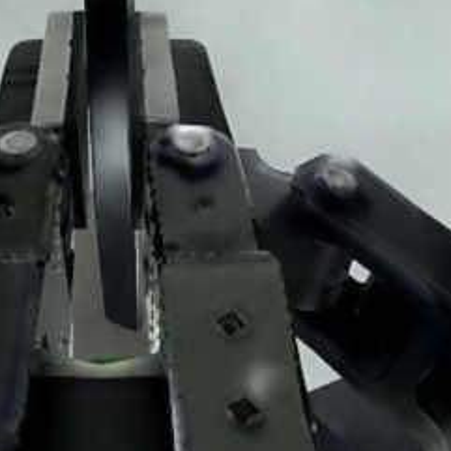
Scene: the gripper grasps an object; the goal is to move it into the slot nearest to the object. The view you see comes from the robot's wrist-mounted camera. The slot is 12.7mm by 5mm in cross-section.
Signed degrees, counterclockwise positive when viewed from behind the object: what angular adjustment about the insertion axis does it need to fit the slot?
+29

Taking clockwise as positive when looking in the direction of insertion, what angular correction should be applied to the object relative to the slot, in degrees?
-29°

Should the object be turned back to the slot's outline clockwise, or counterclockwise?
counterclockwise

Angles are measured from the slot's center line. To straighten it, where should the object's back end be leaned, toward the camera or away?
It should be leaned toward the camera.

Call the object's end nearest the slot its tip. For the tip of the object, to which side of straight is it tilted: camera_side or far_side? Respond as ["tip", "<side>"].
["tip", "camera_side"]

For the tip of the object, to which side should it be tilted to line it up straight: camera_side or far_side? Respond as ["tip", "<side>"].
["tip", "far_side"]

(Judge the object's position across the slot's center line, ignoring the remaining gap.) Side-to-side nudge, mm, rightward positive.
-3.8 mm

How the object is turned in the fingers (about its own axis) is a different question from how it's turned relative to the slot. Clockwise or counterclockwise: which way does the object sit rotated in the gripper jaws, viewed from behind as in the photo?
Clockwise
